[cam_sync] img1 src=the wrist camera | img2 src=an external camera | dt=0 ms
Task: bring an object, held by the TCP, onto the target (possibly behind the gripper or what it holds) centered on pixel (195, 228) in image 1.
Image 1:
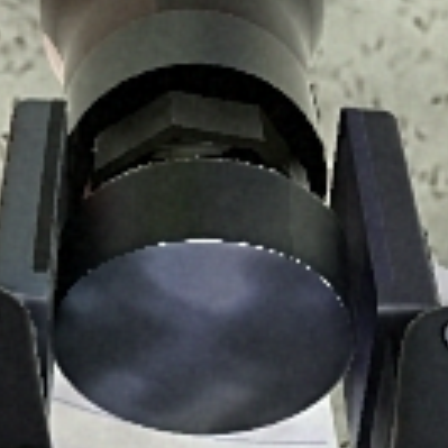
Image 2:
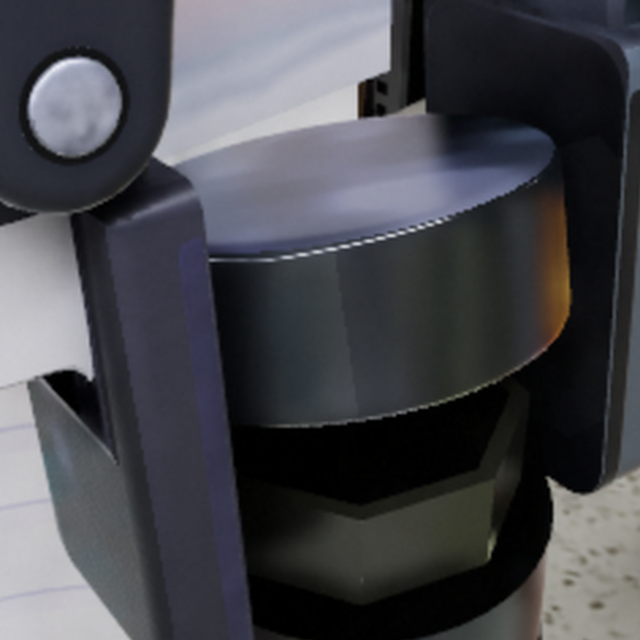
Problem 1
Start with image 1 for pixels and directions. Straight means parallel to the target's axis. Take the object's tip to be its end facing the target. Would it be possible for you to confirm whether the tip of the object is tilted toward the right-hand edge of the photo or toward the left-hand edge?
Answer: It is tilted toward the right-hand edge.
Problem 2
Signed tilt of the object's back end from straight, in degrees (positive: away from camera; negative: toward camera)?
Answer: +15°
